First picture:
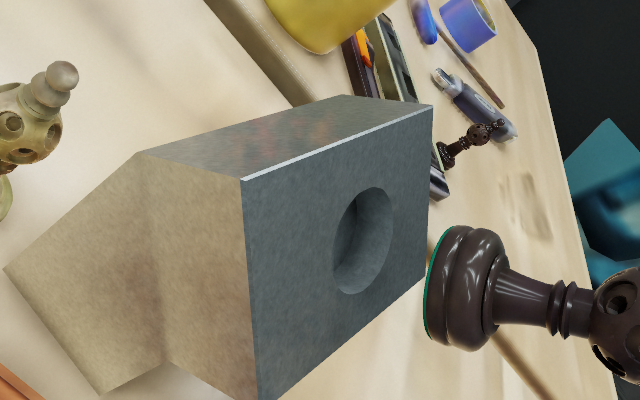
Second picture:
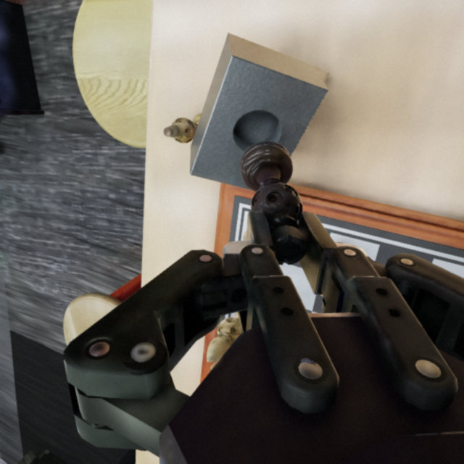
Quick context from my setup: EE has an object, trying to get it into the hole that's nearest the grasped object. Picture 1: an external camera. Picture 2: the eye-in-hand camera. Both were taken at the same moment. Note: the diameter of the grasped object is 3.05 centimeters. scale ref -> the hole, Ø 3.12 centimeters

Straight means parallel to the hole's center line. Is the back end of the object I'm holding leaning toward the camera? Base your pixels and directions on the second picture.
Yes.

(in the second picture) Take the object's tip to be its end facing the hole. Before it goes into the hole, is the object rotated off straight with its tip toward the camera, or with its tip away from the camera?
It's rotated with its tip away from the camera.

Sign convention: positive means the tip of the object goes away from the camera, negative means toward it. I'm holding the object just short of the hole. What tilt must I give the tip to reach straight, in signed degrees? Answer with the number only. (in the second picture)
-6

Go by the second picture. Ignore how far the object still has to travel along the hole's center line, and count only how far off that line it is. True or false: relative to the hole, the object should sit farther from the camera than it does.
False
